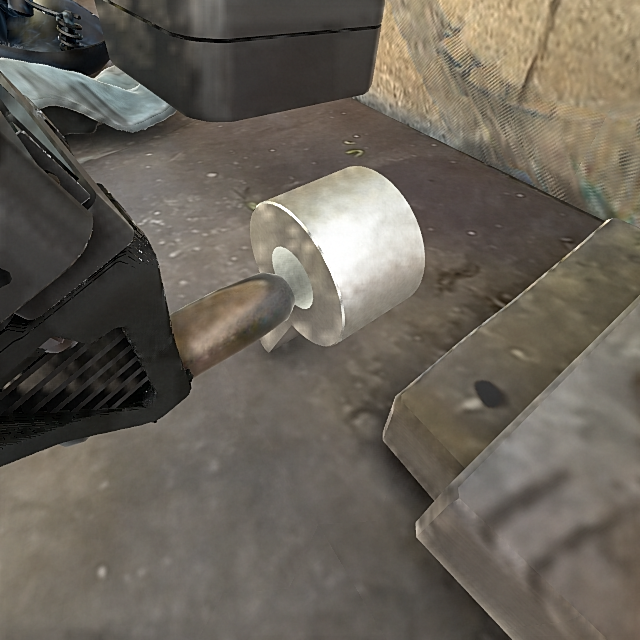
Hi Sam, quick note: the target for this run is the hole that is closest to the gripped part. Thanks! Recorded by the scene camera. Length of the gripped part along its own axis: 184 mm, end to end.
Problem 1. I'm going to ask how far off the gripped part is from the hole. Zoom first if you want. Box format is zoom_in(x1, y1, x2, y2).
zoom_in(110, 160, 330, 380)
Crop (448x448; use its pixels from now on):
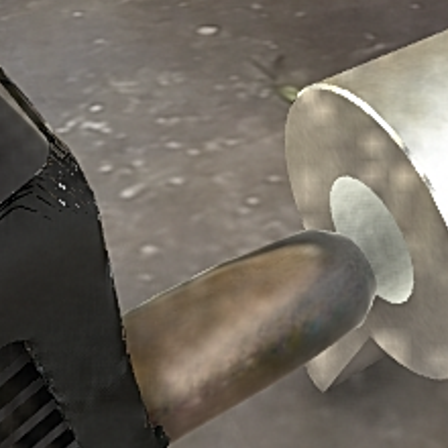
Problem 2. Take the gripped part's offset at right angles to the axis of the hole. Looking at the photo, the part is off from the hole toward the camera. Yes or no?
No
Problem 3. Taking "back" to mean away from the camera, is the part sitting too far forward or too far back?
too far back
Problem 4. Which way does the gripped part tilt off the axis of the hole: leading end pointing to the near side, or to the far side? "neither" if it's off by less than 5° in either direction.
neither
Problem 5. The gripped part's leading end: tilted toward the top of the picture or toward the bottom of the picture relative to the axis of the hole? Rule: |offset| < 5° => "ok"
ok
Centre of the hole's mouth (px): (370, 242)
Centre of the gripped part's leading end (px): (358, 265)
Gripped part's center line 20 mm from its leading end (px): (268, 314)
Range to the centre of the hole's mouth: 14.9 cm
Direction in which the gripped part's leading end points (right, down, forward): [0.78, -0.47, 0.41]
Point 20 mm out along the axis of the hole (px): (277, 291)
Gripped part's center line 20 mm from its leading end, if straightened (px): (267, 313)
